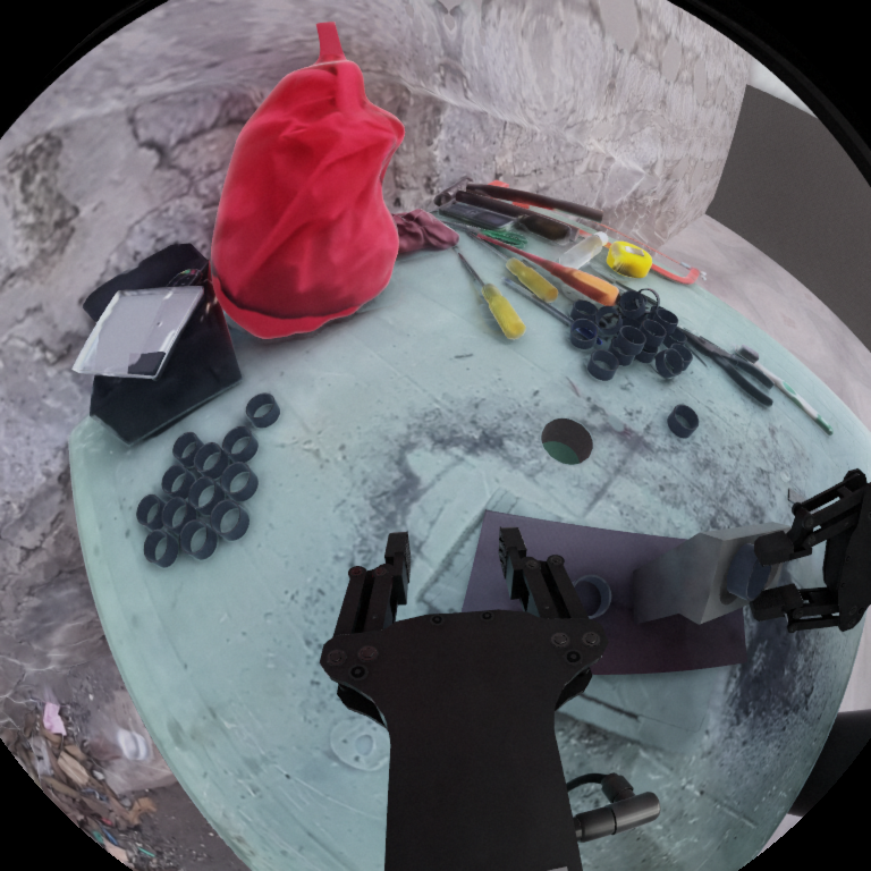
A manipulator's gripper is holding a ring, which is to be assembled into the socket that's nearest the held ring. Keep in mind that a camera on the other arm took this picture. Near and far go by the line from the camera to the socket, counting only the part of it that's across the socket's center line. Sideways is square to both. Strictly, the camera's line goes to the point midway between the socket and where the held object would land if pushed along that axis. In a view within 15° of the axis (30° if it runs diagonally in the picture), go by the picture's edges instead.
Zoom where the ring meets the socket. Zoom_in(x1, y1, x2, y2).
zoom_in(680, 510, 830, 660)
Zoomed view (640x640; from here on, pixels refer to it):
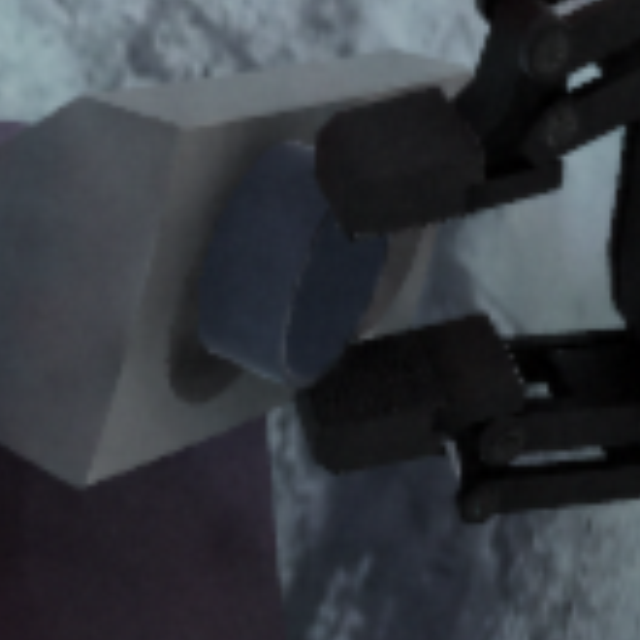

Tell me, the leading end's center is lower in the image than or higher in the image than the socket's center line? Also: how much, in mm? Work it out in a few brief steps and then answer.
Leading end at [258, 248], socket at [237, 290]
Gap along the axis ≈ 0.3 mm
Pushed straight in, it lands at [256, 248]
Its miss has a component of 46.2 px toward the top of the picture
Scale that way ≈ 7.67 px/mm
Offset = 46.2 / 7.67 = 6.0 mm
=> Higher, 6.0 mm

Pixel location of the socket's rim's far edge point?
[281, 306]

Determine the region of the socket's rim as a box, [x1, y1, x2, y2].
[167, 172, 300, 404]

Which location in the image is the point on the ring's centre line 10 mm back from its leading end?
[314, 270]

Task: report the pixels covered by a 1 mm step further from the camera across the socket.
3.0

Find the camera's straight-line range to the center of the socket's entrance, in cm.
23.5 cm

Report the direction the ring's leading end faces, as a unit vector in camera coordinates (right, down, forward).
[-0.19, -0.05, 0.98]

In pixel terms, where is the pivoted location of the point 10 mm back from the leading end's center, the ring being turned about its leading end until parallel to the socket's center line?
[314, 269]
